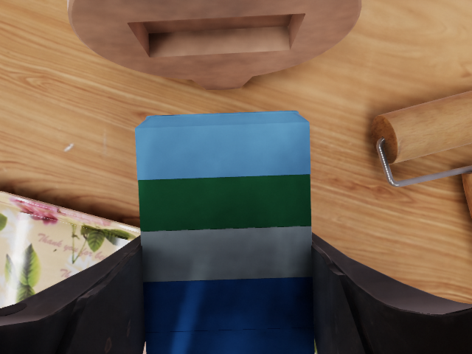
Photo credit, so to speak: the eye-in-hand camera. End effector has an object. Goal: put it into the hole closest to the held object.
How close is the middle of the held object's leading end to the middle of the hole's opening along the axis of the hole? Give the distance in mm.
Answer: 33.3 mm

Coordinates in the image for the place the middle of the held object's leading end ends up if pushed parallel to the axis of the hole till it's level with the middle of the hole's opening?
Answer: (218, 38)

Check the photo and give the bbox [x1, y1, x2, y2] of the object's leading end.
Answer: [141, 109, 302, 124]

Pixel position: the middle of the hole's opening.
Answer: (218, 38)

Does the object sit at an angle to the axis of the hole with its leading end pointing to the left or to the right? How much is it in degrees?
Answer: Right, 1°

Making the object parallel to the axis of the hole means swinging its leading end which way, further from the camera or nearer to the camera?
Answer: Further

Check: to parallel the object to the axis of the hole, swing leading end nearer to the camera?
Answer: No

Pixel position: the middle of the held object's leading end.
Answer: (223, 117)

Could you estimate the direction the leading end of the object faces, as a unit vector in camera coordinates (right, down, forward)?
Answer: [-0.03, -1.00, -0.04]

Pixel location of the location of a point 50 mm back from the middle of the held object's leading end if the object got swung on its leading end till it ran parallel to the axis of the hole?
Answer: (230, 238)

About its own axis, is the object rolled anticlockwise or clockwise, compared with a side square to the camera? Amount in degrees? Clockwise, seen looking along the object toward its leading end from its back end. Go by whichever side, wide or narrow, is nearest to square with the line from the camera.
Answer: Anticlockwise, 2°

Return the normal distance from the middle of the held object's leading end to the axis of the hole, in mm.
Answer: 0.2 mm
